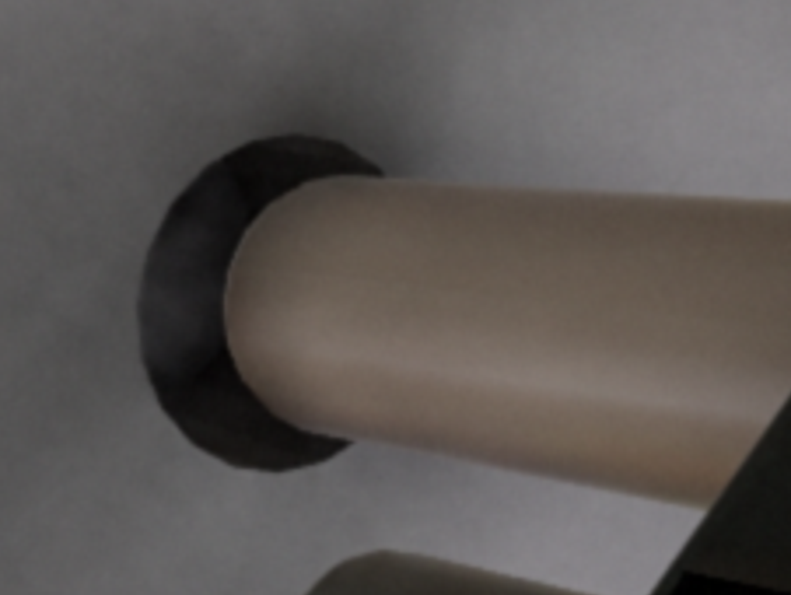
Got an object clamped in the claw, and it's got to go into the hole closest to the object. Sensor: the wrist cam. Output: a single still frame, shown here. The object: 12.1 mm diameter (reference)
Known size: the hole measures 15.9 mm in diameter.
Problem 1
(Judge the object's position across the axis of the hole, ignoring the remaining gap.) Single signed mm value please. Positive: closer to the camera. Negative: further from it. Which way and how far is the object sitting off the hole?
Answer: -1.9
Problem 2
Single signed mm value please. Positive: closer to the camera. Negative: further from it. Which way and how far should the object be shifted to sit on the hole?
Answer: 1.9
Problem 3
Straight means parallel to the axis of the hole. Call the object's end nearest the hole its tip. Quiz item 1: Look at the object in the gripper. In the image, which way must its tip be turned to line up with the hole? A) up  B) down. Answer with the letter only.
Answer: A
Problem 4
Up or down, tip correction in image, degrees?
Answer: Up 3°
